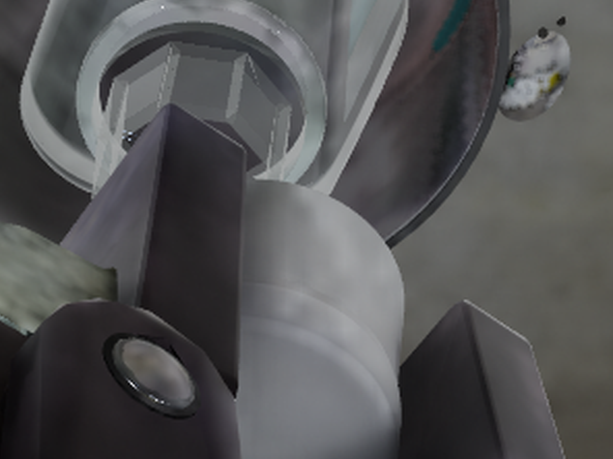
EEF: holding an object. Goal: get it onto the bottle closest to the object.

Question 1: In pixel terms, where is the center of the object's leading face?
(261, 296)

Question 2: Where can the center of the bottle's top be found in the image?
(187, 183)

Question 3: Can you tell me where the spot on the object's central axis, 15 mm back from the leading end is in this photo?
(242, 417)

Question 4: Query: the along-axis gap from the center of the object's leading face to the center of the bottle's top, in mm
20 mm

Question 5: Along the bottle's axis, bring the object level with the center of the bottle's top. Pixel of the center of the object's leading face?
(277, 160)

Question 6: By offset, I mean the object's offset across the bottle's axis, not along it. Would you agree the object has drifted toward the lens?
Yes

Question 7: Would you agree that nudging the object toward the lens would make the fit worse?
Yes

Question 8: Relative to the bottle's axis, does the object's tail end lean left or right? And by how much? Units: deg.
Left, 1.4 degrees
